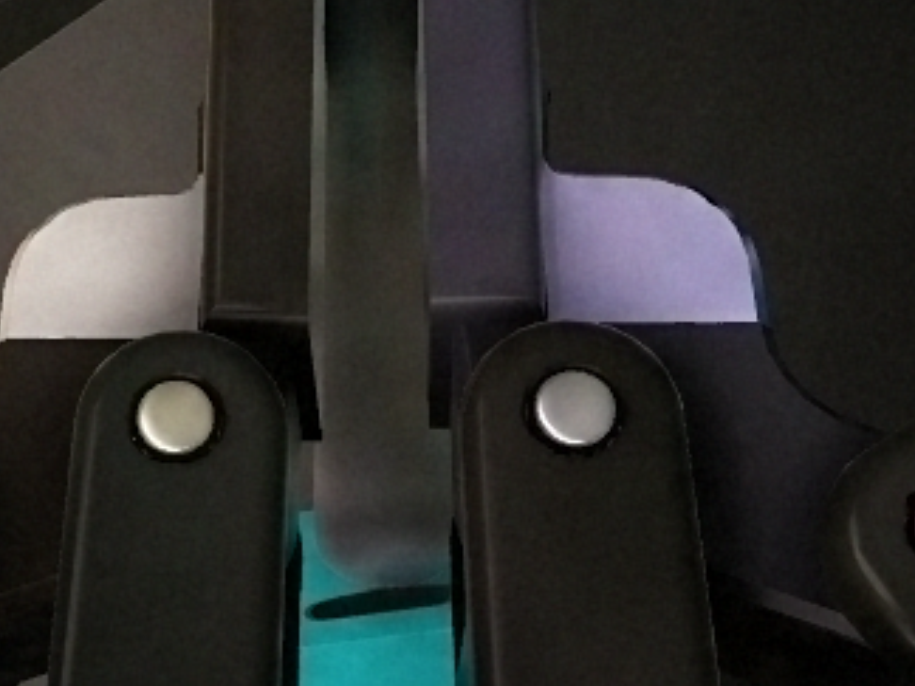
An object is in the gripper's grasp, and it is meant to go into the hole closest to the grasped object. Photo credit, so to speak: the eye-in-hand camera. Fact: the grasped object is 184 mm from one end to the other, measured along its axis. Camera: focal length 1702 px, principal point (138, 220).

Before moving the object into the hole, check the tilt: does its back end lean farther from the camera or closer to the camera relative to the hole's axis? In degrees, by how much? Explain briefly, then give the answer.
Leading end at (387, 581)
50 mm back along its center line: (372, 292)
If it were straight, that would be at (231, 280)
The difference has a component of 61.4 px closer to the camera
At about 7.39 px/mm, that's 61.4 / 7.39 = 8.3 mm
Its back end leans asin(8.3 / 50) = 10° that way, so its leading end points farther from the camera
Answer: closer, 10°
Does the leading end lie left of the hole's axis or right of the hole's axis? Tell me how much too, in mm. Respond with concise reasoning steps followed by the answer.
Leading end at (387, 581), hole at (380, 600)
Gap along the axis ≈ 3.2 mm
Pushed straight in, it lands at (396, 598)
Its miss has a component of 15.5 px right
Scale that way ≈ 8.89 px/mm
Offset = 15.5 / 8.89 = 1.7 mm
Answer: right, 1.7 mm
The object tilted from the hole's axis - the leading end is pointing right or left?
left
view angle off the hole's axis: 37°
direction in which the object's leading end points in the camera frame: [0.13, 0.67, 0.73]
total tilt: 16°
